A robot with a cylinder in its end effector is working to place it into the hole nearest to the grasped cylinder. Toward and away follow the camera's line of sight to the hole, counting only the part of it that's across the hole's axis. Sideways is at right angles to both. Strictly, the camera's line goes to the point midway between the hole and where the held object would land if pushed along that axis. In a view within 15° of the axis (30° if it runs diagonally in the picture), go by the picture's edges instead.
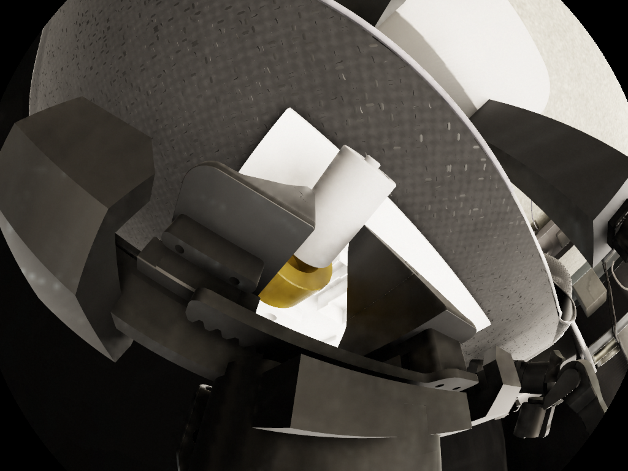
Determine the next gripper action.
Swing the cylinder's rear end 10.8 degrees toward the bottom of the picture and 5.5 degrees toward the viewer, pivoting on its leading end. Move the cylinder 2.9 mm toward the top of the picture. Then guide it straight in.

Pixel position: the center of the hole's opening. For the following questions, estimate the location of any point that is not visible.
(298, 247)

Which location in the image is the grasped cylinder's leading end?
(306, 247)

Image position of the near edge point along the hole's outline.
(284, 259)

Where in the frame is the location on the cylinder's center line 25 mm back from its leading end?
(332, 214)

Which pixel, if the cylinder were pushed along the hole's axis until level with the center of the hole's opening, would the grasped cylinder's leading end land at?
(302, 250)

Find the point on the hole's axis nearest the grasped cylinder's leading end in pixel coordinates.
(303, 243)
